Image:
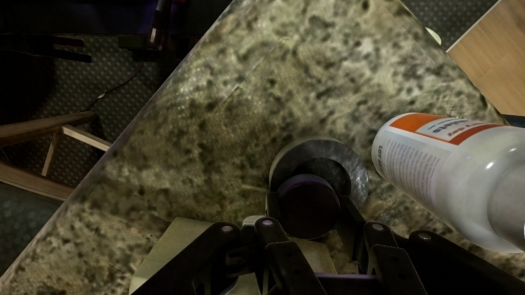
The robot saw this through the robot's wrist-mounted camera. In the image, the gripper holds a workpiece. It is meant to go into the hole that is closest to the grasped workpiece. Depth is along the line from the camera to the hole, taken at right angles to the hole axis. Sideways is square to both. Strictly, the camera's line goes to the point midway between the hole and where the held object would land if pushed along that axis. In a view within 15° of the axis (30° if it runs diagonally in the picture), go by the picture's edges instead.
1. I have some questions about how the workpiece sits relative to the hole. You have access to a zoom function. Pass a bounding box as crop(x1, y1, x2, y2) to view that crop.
crop(220, 110, 380, 270)
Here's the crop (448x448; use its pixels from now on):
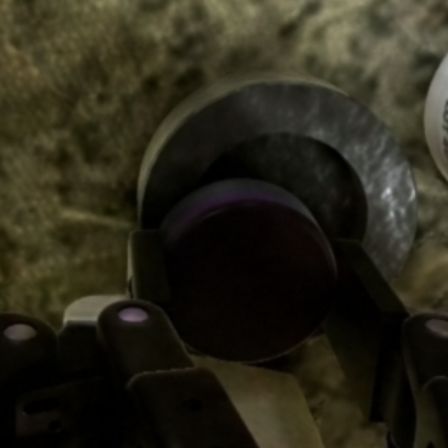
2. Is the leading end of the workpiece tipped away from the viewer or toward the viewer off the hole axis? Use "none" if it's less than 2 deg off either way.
Toward
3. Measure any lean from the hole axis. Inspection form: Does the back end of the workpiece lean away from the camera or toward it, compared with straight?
The back end leans 4° away from the camera.
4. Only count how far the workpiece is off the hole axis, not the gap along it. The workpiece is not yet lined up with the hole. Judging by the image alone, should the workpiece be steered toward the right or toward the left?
Toward the right
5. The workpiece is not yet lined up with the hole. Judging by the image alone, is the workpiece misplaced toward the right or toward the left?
Toward the left
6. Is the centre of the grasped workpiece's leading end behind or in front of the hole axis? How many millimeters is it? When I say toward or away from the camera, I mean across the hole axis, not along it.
4 mm behind
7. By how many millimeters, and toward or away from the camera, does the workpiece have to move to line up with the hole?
4 mm toward the camera.
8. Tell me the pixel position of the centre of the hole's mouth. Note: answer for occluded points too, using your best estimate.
(278, 218)
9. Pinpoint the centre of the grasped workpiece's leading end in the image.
(236, 257)
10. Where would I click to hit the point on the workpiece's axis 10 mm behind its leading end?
(244, 278)
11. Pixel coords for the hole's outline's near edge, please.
(243, 140)
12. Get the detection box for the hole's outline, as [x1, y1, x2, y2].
[189, 133, 367, 300]
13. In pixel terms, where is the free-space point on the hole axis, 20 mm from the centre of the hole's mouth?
(297, 254)
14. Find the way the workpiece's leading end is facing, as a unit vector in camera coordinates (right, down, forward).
[-0.02, -0.27, 0.96]
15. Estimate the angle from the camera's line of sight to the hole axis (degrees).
24
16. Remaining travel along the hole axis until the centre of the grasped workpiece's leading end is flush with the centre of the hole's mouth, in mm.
1 mm
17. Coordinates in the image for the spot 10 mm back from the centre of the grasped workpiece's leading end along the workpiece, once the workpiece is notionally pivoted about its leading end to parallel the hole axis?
(243, 275)
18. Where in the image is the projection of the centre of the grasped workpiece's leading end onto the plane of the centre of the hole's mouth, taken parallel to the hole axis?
(235, 254)
